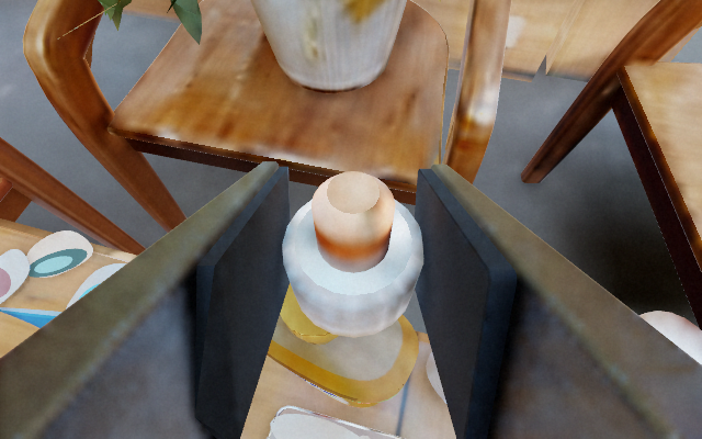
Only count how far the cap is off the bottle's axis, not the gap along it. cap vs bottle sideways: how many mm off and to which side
12.2 mm, right
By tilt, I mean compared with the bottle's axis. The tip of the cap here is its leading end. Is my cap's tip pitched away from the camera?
No.
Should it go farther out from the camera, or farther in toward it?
Farther out from the camera, 6.1 mm.
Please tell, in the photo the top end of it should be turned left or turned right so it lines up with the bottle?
left
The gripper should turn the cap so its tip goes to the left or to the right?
So the tip goes to the right.
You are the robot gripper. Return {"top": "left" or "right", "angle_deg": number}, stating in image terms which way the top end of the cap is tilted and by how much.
{"top": "right", "angle_deg": 2}
